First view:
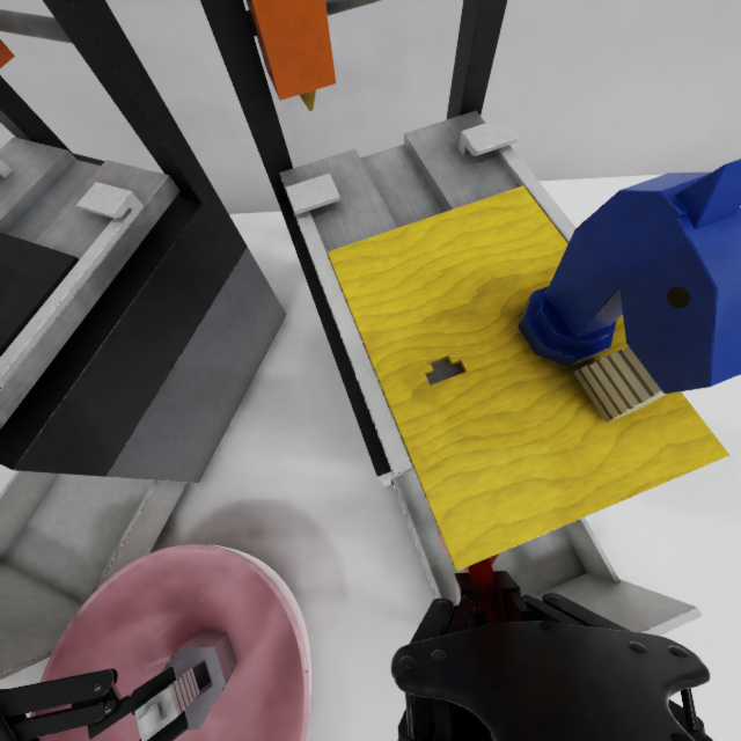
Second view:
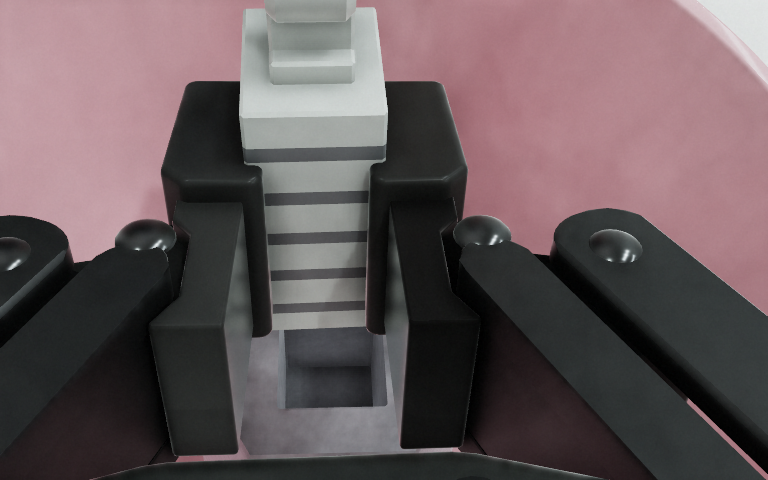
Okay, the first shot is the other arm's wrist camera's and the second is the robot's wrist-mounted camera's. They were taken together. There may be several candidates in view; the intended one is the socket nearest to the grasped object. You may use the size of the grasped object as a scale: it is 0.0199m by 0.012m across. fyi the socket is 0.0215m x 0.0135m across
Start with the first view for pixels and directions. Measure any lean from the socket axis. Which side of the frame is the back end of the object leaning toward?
Left

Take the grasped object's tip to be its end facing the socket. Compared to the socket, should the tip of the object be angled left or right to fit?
Left.

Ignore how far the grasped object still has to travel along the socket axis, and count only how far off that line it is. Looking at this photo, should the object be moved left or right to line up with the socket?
It should be moved right.

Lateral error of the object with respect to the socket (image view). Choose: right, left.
Left

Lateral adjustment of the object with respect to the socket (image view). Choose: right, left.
Right
